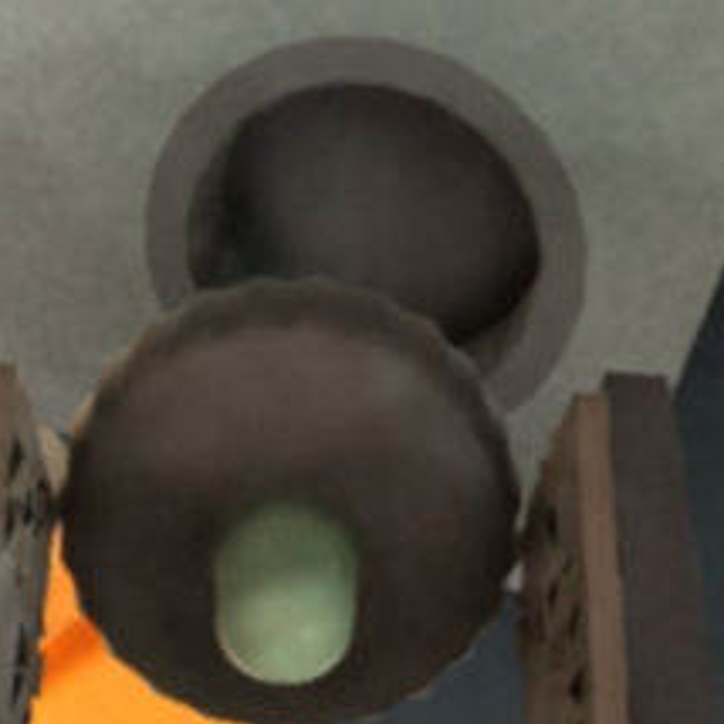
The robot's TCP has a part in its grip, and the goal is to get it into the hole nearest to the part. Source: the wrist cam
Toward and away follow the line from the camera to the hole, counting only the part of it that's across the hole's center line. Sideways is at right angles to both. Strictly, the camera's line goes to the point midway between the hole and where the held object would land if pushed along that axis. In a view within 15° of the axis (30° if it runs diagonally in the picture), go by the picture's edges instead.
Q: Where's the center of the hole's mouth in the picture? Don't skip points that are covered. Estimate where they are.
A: (358, 257)
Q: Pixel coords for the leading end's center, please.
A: (290, 483)
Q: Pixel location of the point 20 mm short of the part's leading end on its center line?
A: (285, 608)
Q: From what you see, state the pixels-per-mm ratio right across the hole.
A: 9.9
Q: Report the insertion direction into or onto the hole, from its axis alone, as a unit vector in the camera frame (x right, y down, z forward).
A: [0.23, -0.39, 0.89]
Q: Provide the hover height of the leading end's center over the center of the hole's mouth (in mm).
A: 38.5 mm
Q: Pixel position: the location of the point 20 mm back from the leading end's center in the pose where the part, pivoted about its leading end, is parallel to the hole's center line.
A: (223, 628)
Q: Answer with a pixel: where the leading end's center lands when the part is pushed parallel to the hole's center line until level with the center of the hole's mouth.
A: (377, 295)
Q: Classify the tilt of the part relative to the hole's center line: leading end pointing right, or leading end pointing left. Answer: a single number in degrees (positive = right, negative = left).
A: -9
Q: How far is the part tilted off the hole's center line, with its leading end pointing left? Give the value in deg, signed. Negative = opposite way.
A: 9
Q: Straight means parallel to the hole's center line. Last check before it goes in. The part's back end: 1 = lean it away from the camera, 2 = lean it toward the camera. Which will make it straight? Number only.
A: 1
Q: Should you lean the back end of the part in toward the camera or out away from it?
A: away
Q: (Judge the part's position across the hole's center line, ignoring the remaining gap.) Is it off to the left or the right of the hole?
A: right
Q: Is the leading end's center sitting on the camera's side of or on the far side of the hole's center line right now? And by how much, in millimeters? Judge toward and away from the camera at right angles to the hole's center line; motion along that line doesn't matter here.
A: far side, 2.9 mm
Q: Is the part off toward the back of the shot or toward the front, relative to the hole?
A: Toward the back
